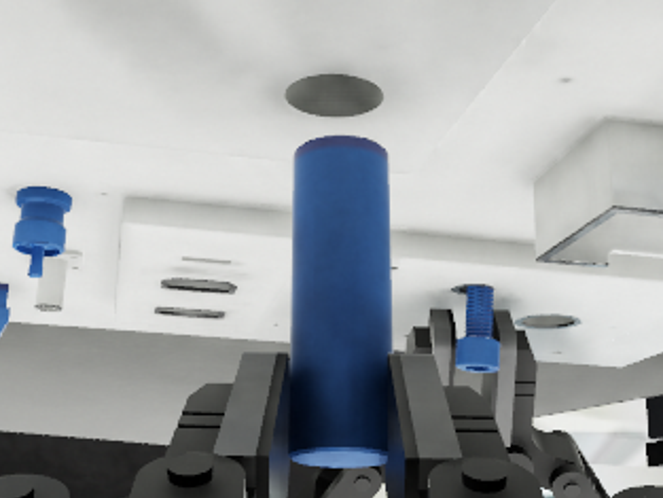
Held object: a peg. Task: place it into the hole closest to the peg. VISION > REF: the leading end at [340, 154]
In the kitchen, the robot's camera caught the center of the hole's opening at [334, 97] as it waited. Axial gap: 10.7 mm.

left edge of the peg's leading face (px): [293, 154]
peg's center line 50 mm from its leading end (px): [340, 457]
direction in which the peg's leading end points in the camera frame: [0.01, -0.93, 0.37]
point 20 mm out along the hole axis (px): [331, 207]
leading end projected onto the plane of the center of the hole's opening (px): [342, 96]
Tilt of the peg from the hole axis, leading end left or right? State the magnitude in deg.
left, 1 degree
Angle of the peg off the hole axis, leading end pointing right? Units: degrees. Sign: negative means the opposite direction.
-1
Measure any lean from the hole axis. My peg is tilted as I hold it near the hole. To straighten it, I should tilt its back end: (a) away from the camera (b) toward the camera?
a
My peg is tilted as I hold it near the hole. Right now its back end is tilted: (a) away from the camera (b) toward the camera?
b
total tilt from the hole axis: 3 degrees
